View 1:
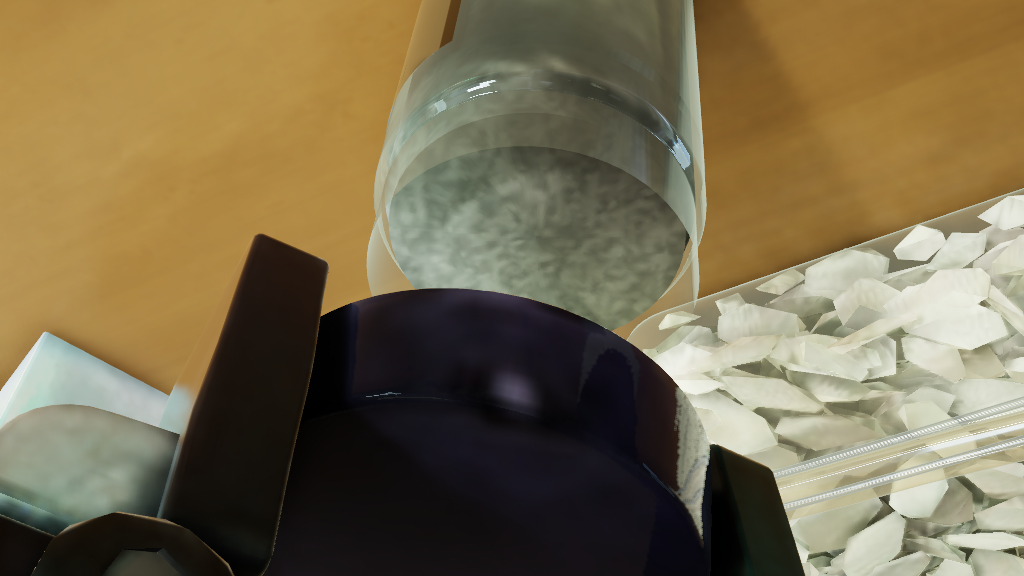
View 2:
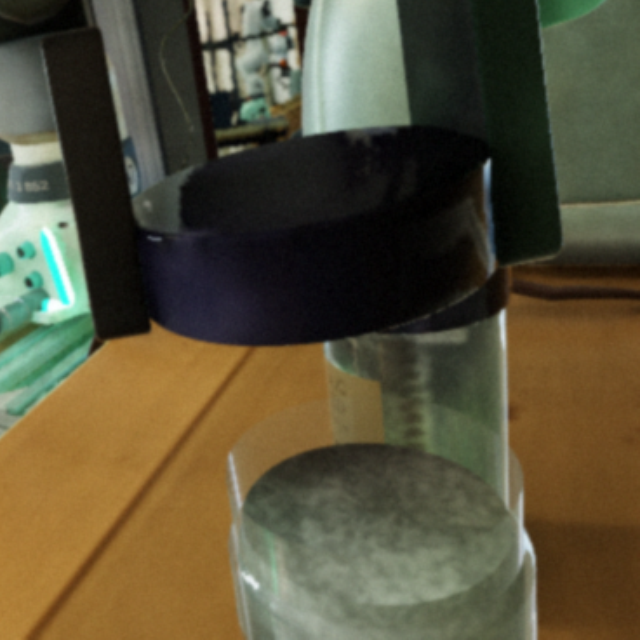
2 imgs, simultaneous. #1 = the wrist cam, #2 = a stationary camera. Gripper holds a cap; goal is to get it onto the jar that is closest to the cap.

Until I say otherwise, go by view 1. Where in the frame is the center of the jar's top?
[536, 238]

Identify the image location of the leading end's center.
[479, 459]

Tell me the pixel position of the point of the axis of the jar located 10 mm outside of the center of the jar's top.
[530, 292]

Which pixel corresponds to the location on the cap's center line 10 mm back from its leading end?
[462, 543]

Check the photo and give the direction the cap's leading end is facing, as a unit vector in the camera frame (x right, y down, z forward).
[0.13, -0.66, 0.74]

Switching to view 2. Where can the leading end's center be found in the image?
[307, 268]

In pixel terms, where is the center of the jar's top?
[368, 511]

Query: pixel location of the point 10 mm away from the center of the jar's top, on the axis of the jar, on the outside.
[363, 453]

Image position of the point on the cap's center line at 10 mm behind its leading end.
[295, 196]

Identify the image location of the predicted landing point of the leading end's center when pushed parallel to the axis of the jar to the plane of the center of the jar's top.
[333, 509]

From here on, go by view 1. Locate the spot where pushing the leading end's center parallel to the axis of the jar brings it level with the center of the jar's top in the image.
[510, 212]

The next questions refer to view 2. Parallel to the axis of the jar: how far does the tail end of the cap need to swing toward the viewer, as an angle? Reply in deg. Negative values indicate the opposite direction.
-2

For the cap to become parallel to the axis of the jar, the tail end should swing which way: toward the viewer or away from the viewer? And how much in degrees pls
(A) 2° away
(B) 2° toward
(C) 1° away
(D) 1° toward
A

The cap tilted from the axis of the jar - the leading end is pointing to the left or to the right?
right

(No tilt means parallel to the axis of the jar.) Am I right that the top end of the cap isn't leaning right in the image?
Yes

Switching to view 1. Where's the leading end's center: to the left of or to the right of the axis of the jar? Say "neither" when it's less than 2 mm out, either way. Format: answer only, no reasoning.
left

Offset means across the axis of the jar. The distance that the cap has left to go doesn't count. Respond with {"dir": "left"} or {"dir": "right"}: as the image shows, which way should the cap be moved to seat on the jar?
{"dir": "right"}

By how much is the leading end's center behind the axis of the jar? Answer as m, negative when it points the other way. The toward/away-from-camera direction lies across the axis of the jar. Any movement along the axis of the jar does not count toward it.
-0.003

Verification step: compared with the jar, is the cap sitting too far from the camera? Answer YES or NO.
NO
